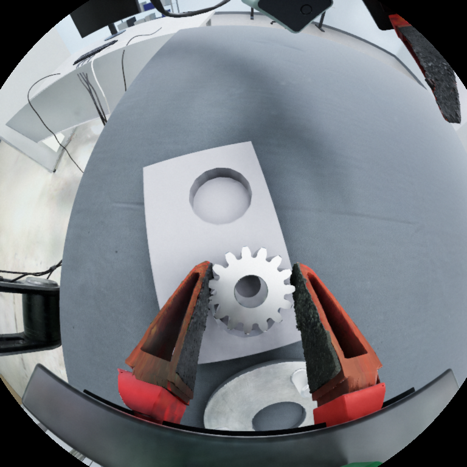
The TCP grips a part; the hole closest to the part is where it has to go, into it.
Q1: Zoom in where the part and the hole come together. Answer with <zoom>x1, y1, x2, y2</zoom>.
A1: <zoom>130, 200, 320, 390</zoom>
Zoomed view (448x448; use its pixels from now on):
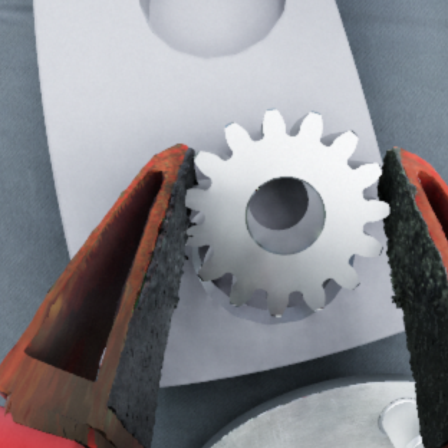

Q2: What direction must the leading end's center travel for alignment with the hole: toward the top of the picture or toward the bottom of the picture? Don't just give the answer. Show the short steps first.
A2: Leading end at (278, 200), hole at (274, 246)
Gap along the axis ≈ 11.7 mm
Pushed straight in, it lands at (275, 198)
Its miss has a component of 47.5 px toward the top of the picture
Scale that way ≈ 3.57 px/mm
Offset = 47.5 / 3.57 = 13.3 mm
Answer: Down

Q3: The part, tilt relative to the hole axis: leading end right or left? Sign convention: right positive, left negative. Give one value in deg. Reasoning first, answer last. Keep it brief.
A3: Leading end at (278, 200)
20 mm back along its center line: (283, 212)
If it were straight, that would be at (284, 204)
The difference has a component of 0.6 px left
At about 4.87 px/mm, that's 0.6 / 4.87 = 0.1 mm
Its back end leans asin(0.1 / 20) = 0° that way
Answer: 0

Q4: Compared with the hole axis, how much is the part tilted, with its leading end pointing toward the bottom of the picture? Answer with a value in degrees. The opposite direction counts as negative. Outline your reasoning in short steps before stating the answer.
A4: Leading end at (278, 200)
20 mm back along its center line: (283, 212)
If it were straight, that would be at (284, 204)
The difference has a component of 7.5 px toward the bottom of the picture
At about 4.81 px/mm, that's 7.5 / 4.81 = 1.6 mm
Its back end leans asin(1.6 / 20) = 5° that way, so its leading end points toward the top of the picture
Answer: -5

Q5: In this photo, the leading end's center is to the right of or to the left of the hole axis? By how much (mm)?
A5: Right, 0.3 mm
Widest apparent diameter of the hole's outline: 165 px
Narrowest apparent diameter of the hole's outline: 159 px
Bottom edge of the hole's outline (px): (274, 324)
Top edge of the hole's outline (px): (274, 163)
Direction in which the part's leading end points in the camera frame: [0.02, 0.15, 0.99]
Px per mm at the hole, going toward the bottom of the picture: 3.5
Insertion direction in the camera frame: [0.01, 0.23, 0.97]
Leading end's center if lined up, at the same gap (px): (277, 253)
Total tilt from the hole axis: 5°
